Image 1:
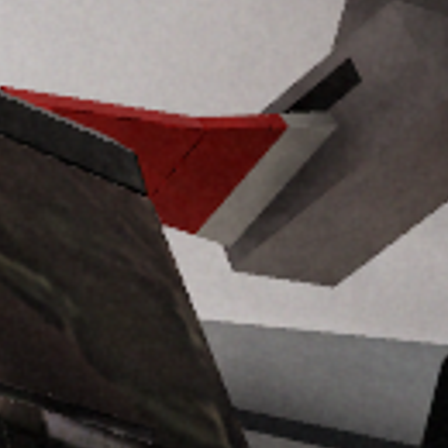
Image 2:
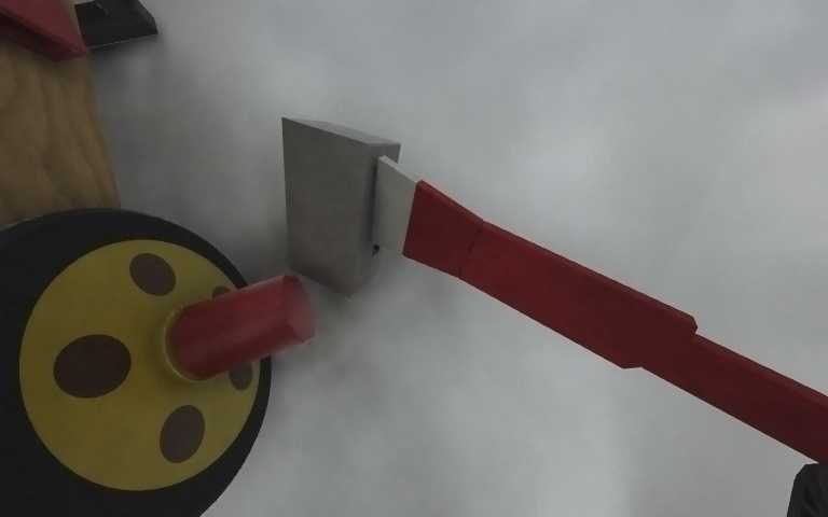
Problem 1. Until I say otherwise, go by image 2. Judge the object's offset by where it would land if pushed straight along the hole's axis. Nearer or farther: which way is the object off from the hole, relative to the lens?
Nearer
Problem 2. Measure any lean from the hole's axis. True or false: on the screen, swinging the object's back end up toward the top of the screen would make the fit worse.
False
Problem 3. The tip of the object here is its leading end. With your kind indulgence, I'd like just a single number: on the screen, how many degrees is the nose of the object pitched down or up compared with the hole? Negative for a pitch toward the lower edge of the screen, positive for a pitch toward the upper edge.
+6°
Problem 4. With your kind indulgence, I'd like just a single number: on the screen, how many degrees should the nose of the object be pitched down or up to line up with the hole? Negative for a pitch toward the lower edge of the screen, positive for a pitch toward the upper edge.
-6°
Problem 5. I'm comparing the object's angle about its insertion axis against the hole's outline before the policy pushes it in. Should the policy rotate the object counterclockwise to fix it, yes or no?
No.
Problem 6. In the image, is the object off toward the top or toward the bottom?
Top
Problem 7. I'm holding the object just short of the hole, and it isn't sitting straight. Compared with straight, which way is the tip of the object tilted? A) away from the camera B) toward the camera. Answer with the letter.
A
